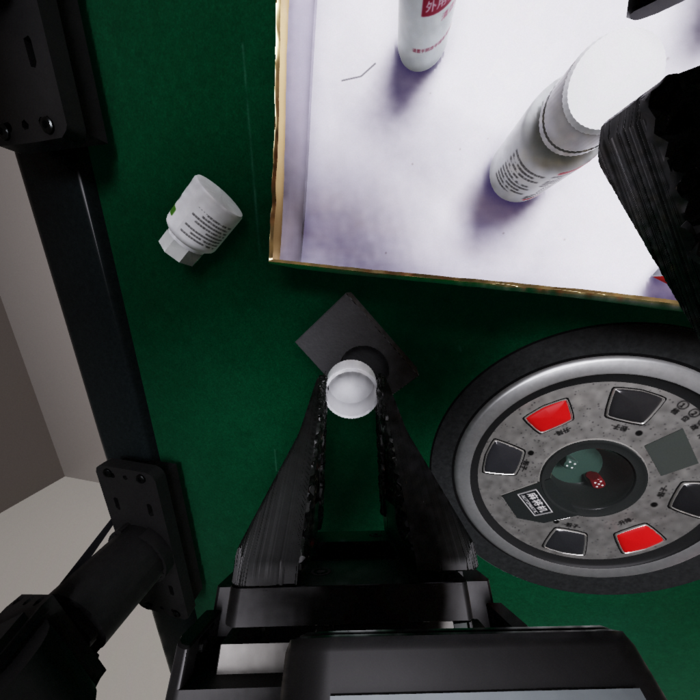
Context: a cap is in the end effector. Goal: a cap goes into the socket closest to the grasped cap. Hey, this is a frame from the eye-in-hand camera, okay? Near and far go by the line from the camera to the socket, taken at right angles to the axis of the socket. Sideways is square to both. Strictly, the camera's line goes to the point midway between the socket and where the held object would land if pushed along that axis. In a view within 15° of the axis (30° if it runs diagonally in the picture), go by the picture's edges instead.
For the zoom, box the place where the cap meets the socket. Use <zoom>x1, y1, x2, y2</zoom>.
<zoom>320, 320, 430, 430</zoom>
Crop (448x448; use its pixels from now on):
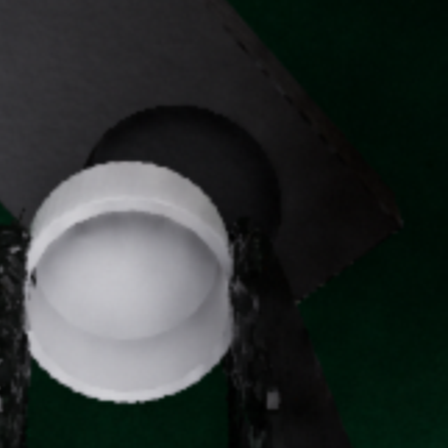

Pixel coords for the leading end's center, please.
[127, 253]

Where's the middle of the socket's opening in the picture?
[178, 204]

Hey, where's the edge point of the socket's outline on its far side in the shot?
[141, 288]

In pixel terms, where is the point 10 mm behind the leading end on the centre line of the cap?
[127, 284]

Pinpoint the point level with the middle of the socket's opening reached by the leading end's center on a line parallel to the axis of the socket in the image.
[156, 191]

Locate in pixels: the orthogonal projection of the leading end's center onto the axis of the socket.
[153, 268]

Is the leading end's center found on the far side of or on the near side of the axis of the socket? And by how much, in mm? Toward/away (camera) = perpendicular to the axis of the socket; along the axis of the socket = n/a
0.5 mm to the near side

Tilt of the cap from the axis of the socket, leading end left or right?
Left

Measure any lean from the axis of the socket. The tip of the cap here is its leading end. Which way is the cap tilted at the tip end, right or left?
Left
